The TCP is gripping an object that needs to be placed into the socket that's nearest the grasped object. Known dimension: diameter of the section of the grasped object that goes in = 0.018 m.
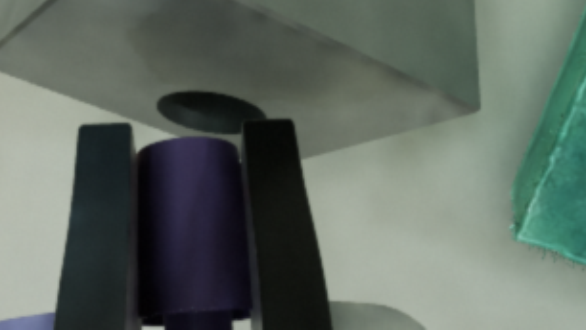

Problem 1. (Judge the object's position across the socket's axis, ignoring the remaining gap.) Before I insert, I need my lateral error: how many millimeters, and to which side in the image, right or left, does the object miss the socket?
3 mm, left

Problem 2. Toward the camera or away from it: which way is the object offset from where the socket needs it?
Toward

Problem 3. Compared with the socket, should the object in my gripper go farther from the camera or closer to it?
It should go farther from the camera.

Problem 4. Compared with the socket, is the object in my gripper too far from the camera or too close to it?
It's too close to the camera.

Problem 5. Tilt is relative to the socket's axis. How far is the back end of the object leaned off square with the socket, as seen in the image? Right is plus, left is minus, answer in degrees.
12°

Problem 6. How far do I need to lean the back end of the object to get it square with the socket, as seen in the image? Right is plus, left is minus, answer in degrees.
-12°
